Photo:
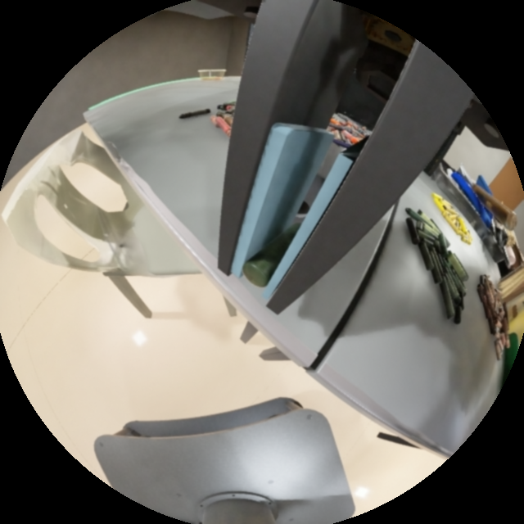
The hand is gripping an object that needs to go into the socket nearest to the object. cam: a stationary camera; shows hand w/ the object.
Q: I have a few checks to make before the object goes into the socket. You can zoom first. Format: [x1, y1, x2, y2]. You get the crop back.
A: [220, 170, 360, 310]
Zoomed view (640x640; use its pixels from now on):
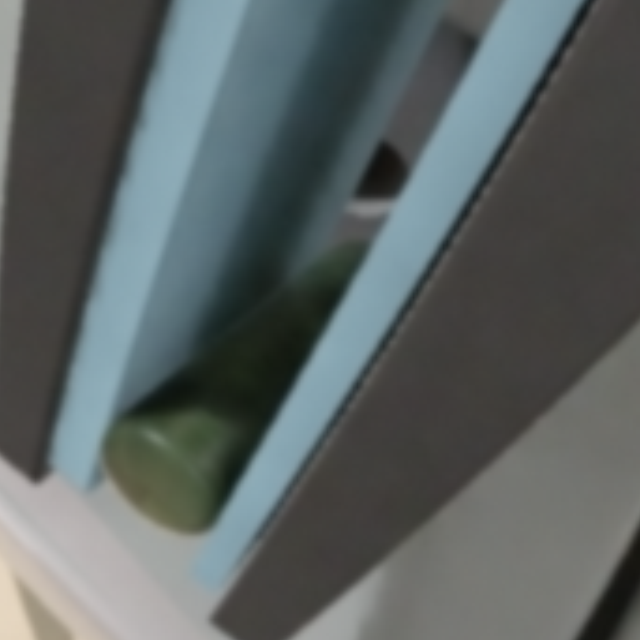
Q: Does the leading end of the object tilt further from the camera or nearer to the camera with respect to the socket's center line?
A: Further
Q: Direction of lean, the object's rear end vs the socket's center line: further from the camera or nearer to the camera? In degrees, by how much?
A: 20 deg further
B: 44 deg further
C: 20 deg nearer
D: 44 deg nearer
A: C
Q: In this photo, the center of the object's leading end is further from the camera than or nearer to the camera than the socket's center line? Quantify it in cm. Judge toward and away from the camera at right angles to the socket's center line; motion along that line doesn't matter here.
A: 0.3 cm further
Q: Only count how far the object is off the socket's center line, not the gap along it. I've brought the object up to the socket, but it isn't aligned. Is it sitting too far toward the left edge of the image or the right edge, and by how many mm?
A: The right edge, 4 mm
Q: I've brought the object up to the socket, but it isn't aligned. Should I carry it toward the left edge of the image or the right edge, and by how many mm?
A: The left edge, 4 mm
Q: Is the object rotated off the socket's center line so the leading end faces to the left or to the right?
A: Right
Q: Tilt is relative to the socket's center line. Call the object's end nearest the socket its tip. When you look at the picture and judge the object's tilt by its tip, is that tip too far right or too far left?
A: The tip is too far right.
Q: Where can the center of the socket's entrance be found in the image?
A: (358, 174)
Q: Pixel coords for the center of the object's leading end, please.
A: (367, 279)
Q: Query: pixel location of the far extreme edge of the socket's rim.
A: (344, 211)
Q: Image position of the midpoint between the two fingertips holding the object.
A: (254, 403)
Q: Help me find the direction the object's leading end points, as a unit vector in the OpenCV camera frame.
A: [0.50, -0.45, 0.74]
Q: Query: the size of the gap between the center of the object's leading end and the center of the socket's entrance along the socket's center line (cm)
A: 0.9
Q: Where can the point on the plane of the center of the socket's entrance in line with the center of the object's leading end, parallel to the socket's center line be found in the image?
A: (390, 213)
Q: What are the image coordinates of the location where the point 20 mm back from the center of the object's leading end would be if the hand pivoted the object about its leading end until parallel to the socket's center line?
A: (294, 472)
